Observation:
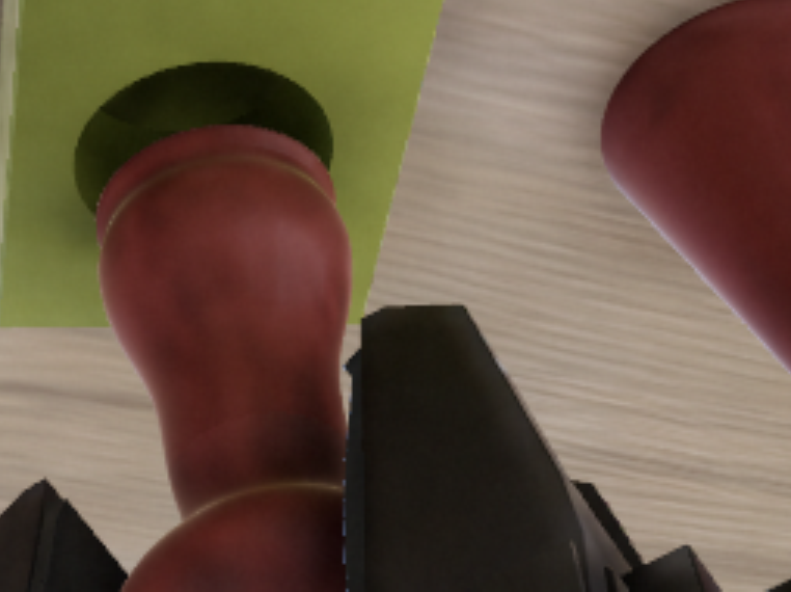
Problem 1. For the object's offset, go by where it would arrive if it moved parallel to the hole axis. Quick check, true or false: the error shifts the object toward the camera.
False
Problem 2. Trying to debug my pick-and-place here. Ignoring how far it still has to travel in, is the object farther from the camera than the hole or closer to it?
Farther
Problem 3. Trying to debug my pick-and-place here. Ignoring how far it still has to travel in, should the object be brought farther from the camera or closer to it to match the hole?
Closer
